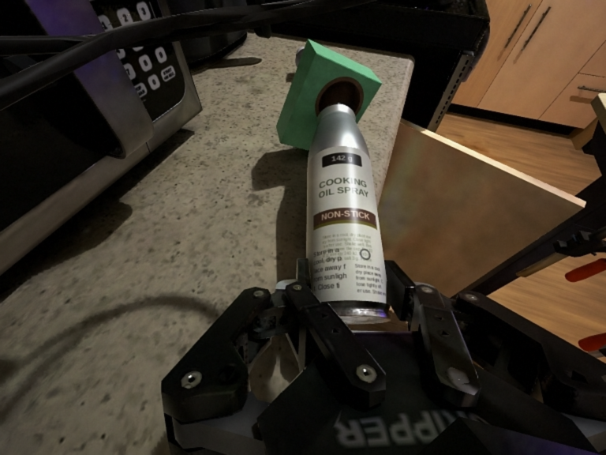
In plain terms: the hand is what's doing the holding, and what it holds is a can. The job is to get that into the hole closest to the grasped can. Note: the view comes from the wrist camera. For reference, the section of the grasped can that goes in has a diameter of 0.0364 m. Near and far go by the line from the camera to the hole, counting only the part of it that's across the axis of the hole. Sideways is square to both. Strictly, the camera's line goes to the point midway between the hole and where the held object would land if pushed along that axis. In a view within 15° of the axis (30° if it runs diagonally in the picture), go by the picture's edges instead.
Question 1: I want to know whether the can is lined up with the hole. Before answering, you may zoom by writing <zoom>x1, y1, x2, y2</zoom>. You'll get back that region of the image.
<zoom>290, 80, 510, 300</zoom>
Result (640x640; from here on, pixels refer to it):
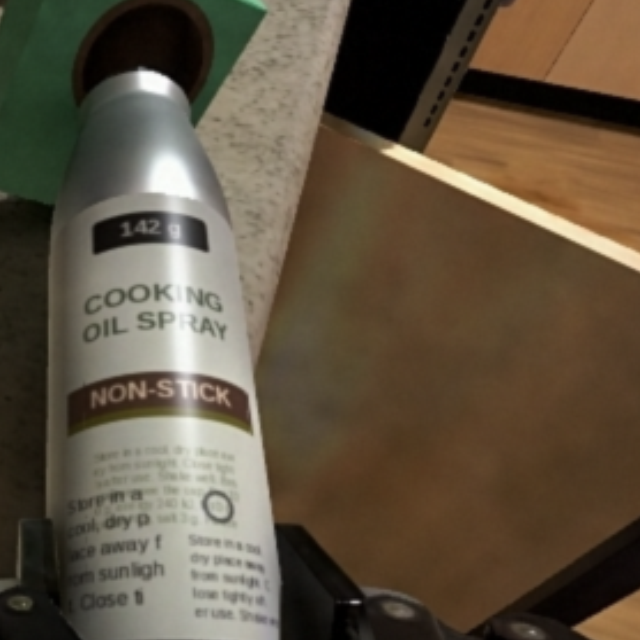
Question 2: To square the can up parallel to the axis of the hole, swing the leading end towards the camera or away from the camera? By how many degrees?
1 degree away
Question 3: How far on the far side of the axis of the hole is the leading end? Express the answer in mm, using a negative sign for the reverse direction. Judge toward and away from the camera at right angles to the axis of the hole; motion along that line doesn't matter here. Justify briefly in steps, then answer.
Leading end at (131, 99), hole at (142, 69)
Gap along the axis ≈ 4.2 mm
Pushed straight in, it lands at (127, 92)
Its miss has a component of 9.9 px away from the camera
Scale that way ≈ 2.67 px/mm
Offset = 9.9 / 2.67 = 3.7 mm
So: 3.7
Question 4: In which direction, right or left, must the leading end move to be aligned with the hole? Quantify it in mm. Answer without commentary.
7.4 mm right
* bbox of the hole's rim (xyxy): [82, 3, 203, 127]
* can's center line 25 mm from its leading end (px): (134, 154)
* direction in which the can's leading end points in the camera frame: [0.02, -0.90, 0.44]
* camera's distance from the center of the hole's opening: 25.9 cm
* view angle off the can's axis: 39 degrees
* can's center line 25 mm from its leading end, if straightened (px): (153, 142)
